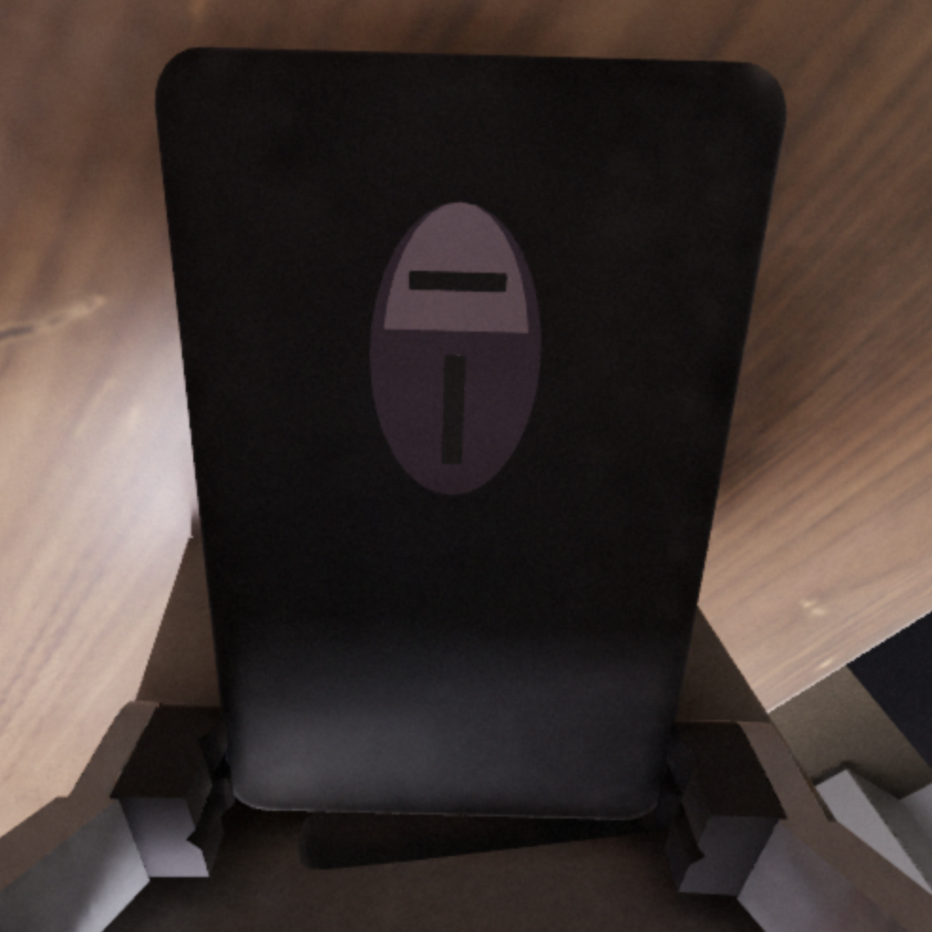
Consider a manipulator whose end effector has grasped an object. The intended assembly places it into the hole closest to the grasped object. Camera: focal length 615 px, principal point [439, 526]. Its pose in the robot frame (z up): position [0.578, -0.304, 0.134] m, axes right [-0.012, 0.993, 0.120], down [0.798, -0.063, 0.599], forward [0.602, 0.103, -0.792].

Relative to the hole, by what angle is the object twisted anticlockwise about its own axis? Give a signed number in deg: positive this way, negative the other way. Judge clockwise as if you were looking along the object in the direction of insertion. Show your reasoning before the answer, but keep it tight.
Across its leading end, its midline runs from [247, 804] to [642, 814]
Matched to the hole, that would run from [241, 825] to [633, 794]
So it's rolled about 8° clockwise
So: -8
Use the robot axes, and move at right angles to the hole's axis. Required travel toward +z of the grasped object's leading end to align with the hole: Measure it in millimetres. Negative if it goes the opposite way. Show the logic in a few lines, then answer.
Move to the right ≈ 12.0 mm, along [0.00, 0.96, 0.27]
Move further from the camera ≈ 3.9 mm, along [0.00, 0.27, -0.96]
z: 12.0 × 0.27 + 3.9 × -0.96 = -0.5 mm
So: -0.5
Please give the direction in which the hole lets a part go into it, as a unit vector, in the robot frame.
[1.00, 0.00, 0.00]
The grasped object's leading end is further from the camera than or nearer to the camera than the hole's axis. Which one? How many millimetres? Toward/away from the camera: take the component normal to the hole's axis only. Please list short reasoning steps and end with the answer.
Leading end at [445, 809], hole at [519, 816]
Gap along the axis ≈ 5.8 mm
Pushed straight in, it lands at [444, 827]
Its miss has a component of 22.8 px nearer to the camera
Scale that way ≈ 5.93 px/mm
Offset = 22.8 / 5.93 = 3.8 mm
So: nearer, 3.8 mm
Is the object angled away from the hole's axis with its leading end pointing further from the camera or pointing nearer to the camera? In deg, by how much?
nearer, 17°
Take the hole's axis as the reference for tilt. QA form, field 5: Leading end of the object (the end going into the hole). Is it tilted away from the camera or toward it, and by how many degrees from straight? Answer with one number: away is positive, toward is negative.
-17°
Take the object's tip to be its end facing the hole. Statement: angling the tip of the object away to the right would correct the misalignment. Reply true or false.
false
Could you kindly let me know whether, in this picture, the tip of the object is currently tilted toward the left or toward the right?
The tip is tilted toward the right.
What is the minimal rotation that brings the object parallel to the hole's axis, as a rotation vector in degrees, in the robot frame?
[0, 17, 3]
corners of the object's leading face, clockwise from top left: [251, 795], [639, 804], [646, 824], [244, 814]
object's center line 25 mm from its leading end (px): [449, 673]
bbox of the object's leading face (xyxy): [244, 795, 646, 824]
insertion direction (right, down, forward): [-0.01, 0.80, 0.60]
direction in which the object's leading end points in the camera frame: [-0.02, 0.94, 0.34]
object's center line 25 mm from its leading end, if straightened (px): [448, 711]
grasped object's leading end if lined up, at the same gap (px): [522, 798]
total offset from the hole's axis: 12.6 mm
